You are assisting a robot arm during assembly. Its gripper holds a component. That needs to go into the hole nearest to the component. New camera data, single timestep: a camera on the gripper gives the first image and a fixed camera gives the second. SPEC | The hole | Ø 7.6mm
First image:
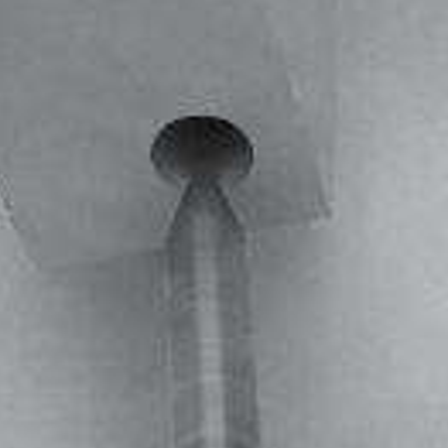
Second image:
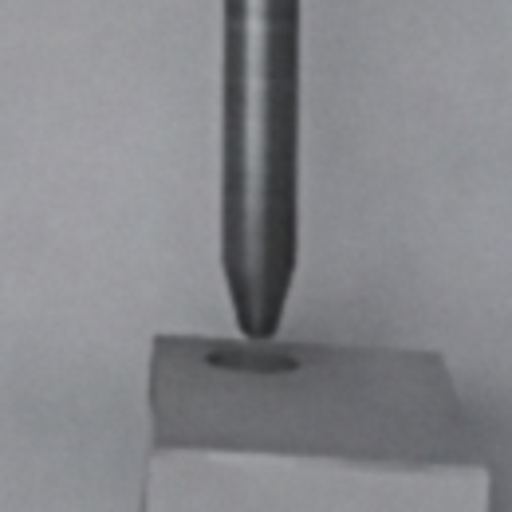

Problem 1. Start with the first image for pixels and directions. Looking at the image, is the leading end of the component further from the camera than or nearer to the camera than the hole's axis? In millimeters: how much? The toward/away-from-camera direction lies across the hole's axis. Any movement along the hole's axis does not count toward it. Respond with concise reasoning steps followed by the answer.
The first image: leading end at (202, 187), hole at (202, 155)
The second image: leading end at (258, 336), hole at (253, 361)
Let g be the gap along the axis, d the offset away from the first image's camera, and s the offset to the right in the first image
s ≈ 0.2 mm
In the first image it looks 2.3 mm out along the axis: 0.65 g + 0.76 d = 2.3
In the second image it looks 2.0 mm out along the axis: 0.98 g + 0.21 d + 0.06 s = 2.0
Solving: g = 1.7 mm, d = 1.6 mm
=> 1.6 mm further
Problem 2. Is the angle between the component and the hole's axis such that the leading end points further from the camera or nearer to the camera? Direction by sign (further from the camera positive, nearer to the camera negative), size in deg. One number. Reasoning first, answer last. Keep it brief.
If it were straight, the component would be seen about 41° from end-on
It's seen about 46° from end-on
Its back end leans 46 - 41 = 5° further from the camera, so its leading end points nearer to the camera
=> -5
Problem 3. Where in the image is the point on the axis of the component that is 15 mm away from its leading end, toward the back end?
(211, 345)
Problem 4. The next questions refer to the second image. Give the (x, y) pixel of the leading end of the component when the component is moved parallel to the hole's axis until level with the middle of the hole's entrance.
(256, 357)
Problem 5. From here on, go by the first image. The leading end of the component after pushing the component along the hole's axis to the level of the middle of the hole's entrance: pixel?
(203, 172)
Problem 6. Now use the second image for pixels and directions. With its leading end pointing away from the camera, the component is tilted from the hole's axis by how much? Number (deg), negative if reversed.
-6
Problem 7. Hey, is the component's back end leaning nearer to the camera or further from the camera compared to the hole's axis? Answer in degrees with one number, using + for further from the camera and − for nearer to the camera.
+6
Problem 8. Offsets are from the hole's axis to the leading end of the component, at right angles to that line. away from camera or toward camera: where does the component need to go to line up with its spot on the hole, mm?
toward camera, 1.6 mm
